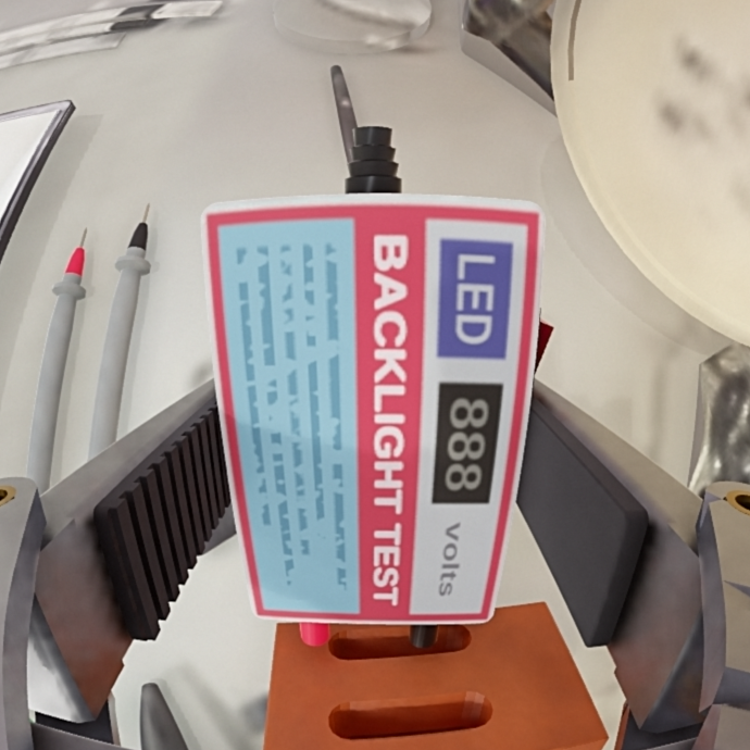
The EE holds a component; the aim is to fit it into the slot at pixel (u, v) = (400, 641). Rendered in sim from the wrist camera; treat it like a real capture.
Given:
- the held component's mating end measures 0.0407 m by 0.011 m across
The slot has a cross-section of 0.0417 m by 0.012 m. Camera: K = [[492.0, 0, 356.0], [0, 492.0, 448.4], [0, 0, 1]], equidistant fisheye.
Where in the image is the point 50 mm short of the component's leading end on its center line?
(369, 483)

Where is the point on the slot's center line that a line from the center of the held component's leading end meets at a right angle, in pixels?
(400, 630)

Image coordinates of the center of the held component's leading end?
(369, 637)

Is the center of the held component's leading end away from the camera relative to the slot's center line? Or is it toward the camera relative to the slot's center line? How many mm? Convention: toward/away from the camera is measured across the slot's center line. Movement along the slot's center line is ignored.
toward, 3 mm

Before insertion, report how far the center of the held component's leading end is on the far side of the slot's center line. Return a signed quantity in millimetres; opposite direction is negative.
-3

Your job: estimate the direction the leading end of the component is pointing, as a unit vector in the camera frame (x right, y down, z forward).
[0.01, 0.90, 0.44]

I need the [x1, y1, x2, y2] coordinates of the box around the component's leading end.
[301, 625, 436, 648]

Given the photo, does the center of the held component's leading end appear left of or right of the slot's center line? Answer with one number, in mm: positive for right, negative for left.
-9

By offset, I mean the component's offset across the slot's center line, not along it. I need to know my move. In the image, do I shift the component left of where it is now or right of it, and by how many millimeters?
Right of it, 9 mm

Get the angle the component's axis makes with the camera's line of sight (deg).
41.9°

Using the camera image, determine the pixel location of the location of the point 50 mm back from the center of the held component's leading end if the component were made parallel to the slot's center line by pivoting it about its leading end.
(364, 481)

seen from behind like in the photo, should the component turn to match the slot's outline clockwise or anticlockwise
anticlockwise

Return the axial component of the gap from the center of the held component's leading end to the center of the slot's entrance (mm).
5 mm

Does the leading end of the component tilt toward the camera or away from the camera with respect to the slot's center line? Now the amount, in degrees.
away, 0.7°

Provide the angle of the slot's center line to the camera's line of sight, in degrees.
42.1°

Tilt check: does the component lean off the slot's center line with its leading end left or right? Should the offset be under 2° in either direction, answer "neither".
neither

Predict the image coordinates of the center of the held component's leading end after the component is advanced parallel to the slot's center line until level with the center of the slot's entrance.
(369, 648)

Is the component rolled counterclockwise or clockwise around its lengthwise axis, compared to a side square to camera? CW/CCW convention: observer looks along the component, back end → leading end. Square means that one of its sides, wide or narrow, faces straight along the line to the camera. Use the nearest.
clockwise

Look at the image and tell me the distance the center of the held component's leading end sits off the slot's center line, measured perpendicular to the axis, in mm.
9 mm

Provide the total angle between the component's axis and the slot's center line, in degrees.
1.5°
